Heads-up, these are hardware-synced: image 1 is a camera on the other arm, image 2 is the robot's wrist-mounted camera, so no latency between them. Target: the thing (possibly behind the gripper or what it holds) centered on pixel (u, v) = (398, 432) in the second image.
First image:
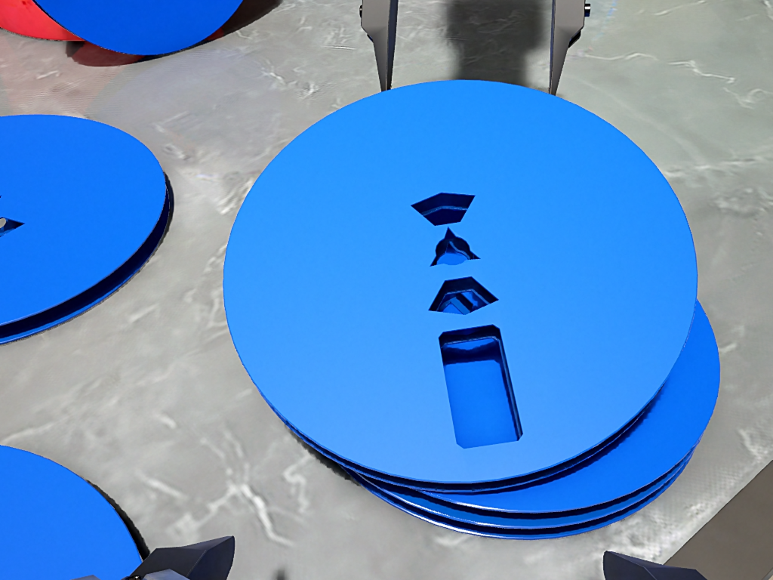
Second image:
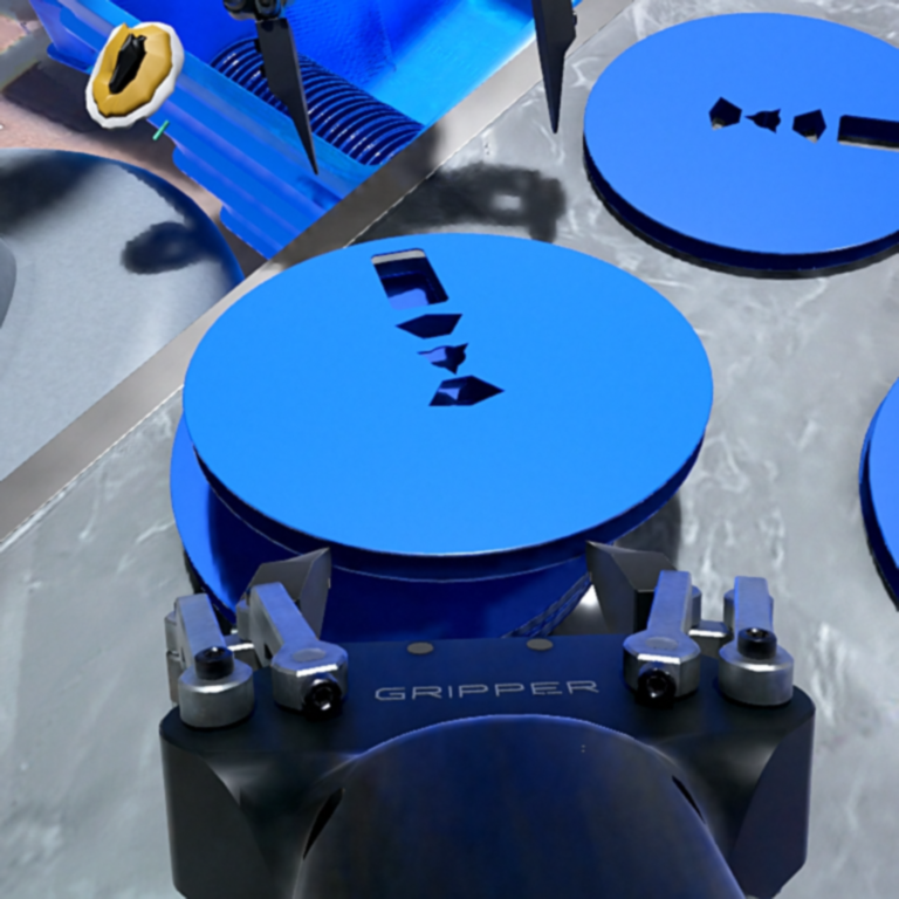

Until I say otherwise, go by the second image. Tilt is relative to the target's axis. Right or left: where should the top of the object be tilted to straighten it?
left
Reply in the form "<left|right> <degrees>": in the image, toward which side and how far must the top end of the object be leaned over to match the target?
left 6
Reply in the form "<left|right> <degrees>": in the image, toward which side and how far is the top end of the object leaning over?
right 6
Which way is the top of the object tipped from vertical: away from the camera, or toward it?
away
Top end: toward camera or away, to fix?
toward
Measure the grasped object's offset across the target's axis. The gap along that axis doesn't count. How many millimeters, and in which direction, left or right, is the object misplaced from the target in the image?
21.2 mm, right
